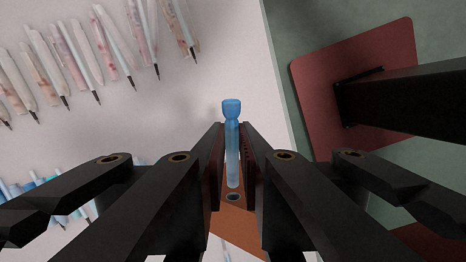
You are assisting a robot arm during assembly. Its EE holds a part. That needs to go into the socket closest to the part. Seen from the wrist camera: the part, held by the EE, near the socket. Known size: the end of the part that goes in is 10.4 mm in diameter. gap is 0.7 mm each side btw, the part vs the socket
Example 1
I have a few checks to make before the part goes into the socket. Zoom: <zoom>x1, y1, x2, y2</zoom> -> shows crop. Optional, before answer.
<zoom>180, 130, 280, 230</zoom>
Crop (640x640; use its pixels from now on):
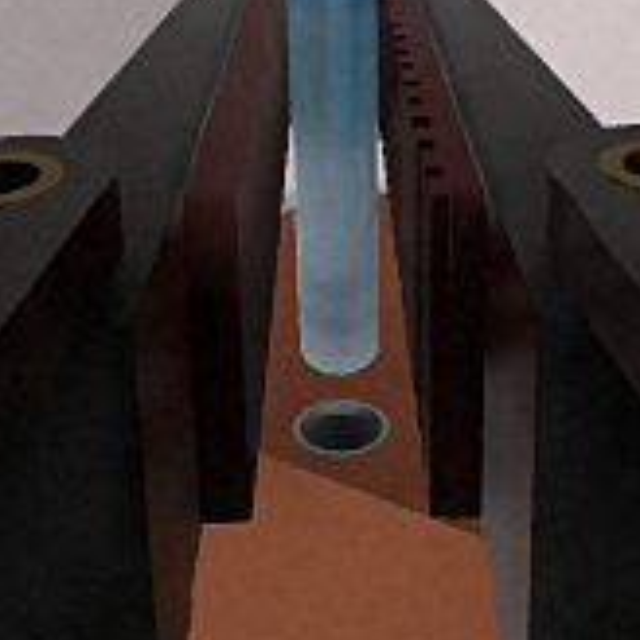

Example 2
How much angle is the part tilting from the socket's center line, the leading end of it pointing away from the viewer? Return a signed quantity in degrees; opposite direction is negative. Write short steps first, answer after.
If it were straight, the part would be seen about 60° from end-on
It's seen about 48° from end-on
Its rear end leans 60 - 48 = 12° toward the viewer, so its leading end points away from the viewer
Answer: 12
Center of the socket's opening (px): (341, 426)
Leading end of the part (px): (339, 346)
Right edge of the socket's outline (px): (383, 425)
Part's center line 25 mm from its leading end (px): (336, 195)
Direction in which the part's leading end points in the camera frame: [0.02, 0.91, 0.40]
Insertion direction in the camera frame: [0.03, 0.98, 0.20]
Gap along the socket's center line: 14.0 mm
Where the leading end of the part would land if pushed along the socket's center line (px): (341, 437)
